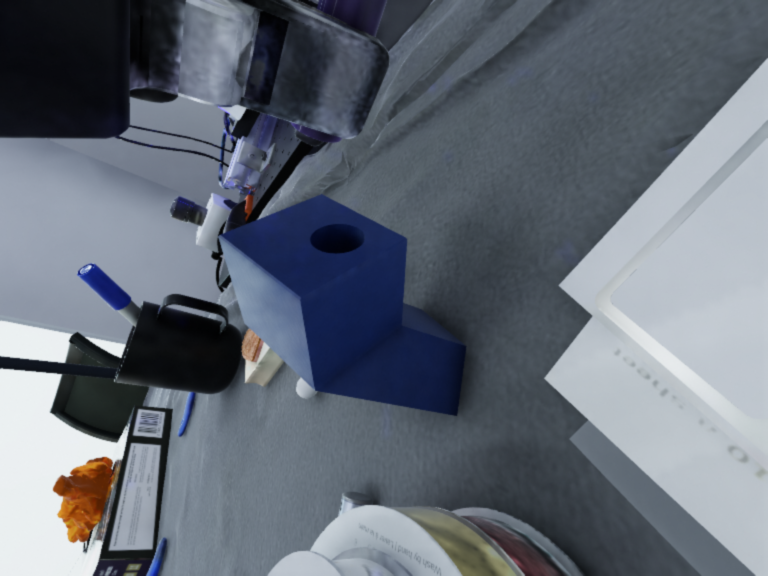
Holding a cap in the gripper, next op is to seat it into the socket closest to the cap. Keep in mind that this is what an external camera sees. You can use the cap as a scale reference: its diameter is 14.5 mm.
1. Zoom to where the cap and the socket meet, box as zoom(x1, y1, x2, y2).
zoom(140, 0, 490, 350)
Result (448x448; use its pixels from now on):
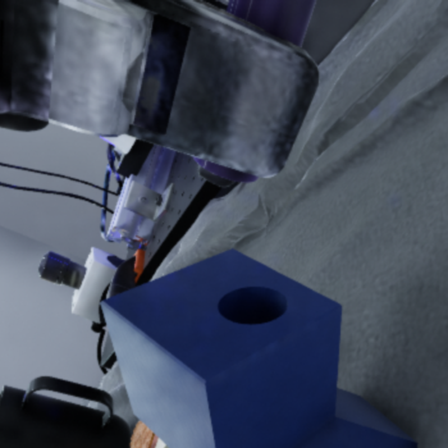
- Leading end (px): [225, 166]
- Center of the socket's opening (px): [253, 304]
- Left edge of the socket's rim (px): [217, 306]
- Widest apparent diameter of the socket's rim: 70 px
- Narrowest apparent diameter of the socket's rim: 38 px
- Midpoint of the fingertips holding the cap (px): [275, 99]
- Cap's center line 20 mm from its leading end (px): [254, 64]
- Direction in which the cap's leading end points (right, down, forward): [-0.38, 0.72, 0.59]
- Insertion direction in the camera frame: [-0.02, 0.77, 0.64]
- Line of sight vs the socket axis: 58°
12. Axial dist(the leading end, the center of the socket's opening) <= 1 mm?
No
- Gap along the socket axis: 31.0 mm
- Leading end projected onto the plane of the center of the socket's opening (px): [237, 292]
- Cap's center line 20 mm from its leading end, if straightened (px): [215, 55]
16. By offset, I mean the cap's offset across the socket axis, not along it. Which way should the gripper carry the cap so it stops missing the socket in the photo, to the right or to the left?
It should carry it to the right.
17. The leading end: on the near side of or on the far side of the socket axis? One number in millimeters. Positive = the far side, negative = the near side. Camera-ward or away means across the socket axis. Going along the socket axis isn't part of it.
5.9
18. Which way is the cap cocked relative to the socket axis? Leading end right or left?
Left
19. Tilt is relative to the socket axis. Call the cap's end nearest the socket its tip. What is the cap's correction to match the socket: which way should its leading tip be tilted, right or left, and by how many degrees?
Right, 21 degrees
